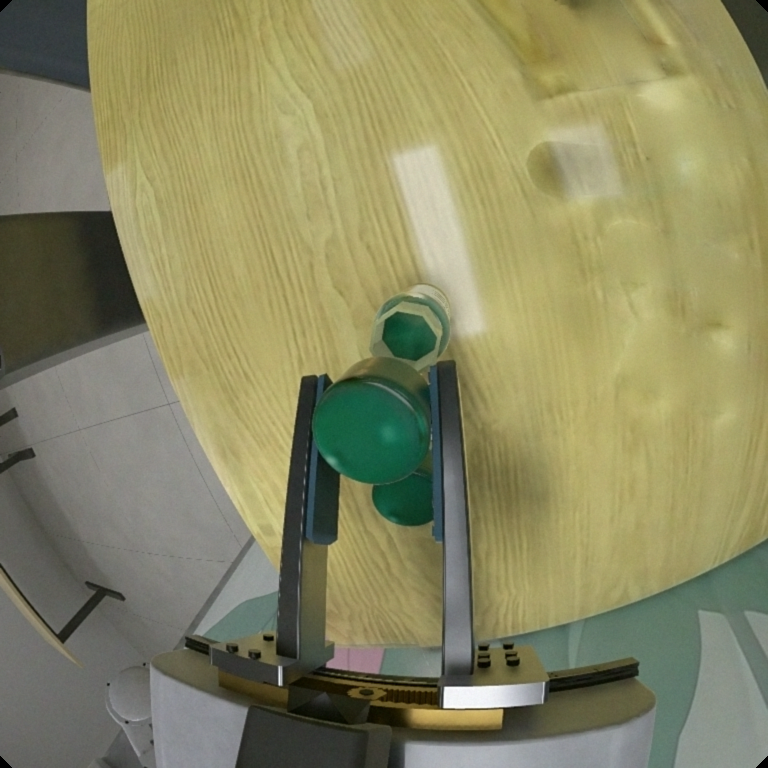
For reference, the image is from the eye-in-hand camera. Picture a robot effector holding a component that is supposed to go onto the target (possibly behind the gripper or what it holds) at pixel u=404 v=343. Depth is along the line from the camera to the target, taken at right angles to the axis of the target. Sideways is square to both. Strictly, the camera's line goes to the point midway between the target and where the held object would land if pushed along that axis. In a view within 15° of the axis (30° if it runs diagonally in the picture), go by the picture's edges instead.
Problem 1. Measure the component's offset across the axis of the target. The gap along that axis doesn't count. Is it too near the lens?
No

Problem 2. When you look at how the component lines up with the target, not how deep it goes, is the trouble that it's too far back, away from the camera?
Yes

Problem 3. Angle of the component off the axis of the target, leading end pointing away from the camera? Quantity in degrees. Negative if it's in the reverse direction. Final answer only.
0
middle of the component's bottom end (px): (383, 405)
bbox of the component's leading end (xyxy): [334, 356, 433, 448]
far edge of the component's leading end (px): (363, 443)
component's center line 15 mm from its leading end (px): (374, 424)
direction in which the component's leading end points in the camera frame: [0.18, -0.33, 0.93]
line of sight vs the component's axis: 25 deg
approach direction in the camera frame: [0.18, -0.33, 0.93]
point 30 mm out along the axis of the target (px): (392, 365)
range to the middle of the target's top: 14.4 cm
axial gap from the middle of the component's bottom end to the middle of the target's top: 25.2 mm
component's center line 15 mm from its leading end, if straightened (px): (374, 424)
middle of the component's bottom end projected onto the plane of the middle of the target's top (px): (394, 380)
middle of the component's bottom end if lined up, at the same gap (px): (395, 360)
